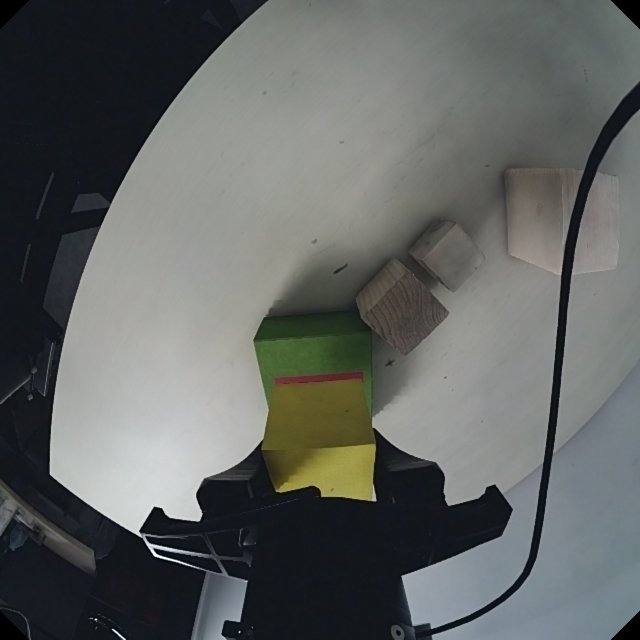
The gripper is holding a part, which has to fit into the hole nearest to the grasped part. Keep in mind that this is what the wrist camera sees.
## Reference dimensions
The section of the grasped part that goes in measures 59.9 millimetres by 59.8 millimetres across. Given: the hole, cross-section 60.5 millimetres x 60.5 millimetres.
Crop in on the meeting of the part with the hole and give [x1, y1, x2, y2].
[150, 260, 440, 550]
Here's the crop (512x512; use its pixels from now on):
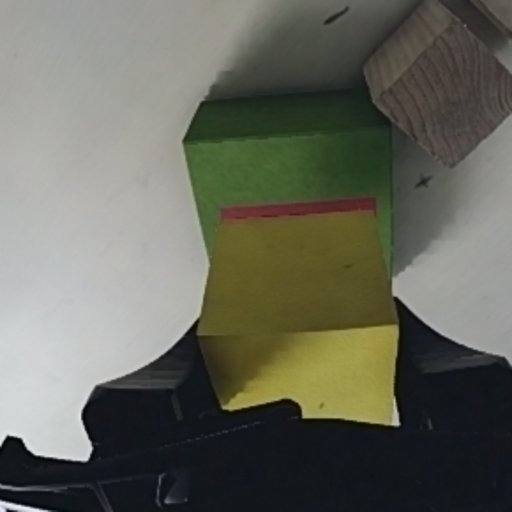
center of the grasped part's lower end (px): (300, 273)
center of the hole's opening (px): (303, 263)
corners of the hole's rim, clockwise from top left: (233, 218), (363, 208), (366, 302), (251, 309)
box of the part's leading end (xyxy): [217, 208, 373, 325]
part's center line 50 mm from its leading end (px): (303, 367)
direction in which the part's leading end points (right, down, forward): [-0.02, -0.39, 0.92]
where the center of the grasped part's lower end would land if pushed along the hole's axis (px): (301, 223)
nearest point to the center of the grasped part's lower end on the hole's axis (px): (303, 314)

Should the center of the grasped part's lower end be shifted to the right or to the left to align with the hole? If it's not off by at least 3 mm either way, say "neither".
neither

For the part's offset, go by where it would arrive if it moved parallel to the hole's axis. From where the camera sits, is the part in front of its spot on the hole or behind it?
in front

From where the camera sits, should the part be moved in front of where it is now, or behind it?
behind

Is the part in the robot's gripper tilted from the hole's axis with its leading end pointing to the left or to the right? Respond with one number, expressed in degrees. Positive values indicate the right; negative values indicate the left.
-1

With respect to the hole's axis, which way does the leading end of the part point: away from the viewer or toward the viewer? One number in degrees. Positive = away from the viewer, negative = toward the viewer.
0
